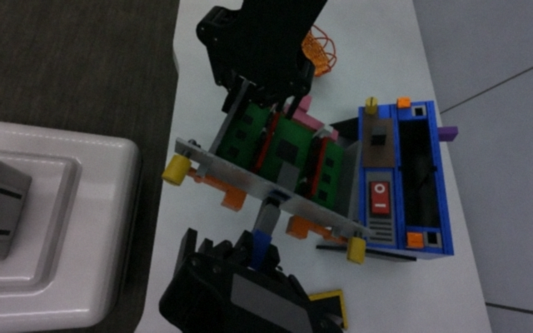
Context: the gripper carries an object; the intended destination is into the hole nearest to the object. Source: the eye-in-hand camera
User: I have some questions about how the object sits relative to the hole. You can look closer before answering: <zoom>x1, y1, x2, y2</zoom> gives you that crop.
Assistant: <zoom>230, 170, 330, 270</zoom>
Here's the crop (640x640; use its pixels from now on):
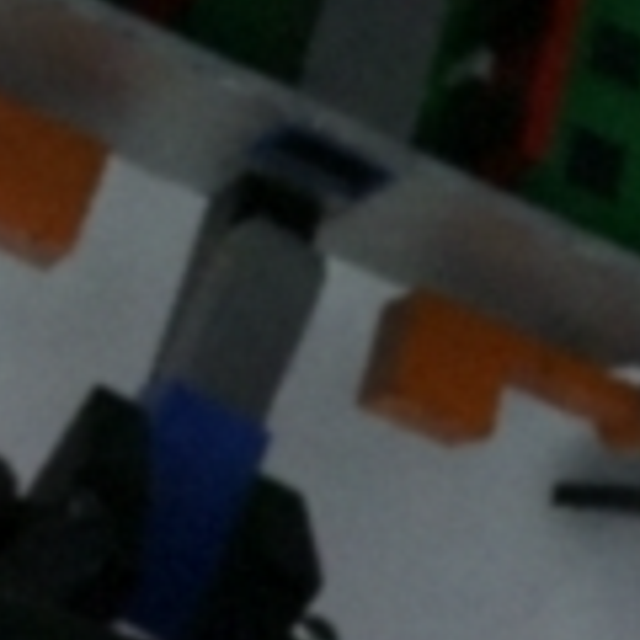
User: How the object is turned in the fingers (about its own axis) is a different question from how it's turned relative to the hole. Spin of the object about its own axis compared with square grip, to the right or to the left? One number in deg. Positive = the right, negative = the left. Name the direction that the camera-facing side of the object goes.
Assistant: 2
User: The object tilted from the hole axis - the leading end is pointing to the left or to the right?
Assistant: Right
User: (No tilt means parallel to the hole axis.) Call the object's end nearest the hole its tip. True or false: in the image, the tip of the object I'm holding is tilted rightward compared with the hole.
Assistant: True
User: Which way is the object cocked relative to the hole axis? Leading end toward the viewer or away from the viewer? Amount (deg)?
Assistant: Toward, 3°
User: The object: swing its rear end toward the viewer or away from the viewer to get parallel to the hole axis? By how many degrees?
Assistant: Toward, 3°
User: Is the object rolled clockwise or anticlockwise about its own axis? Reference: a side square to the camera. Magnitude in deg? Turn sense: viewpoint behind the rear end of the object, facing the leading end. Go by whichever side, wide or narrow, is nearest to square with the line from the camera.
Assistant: Clockwise, 18°
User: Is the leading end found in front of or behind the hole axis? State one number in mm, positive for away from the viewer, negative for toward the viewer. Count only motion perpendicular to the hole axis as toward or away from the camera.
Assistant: -2.1
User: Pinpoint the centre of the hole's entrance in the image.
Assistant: (322, 164)
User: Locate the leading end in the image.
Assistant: (282, 239)
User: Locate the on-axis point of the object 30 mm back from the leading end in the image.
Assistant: (181, 463)
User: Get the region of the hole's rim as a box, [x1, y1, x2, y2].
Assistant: [263, 132, 383, 194]
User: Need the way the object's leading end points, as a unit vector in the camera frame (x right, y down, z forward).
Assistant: [0.41, -0.80, 0.43]
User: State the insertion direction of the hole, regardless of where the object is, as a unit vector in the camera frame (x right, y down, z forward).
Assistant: [0.30, -0.82, 0.48]
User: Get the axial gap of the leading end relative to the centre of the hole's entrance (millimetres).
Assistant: 12.2 mm
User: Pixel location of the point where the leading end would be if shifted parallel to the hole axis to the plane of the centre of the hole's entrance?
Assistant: (309, 153)
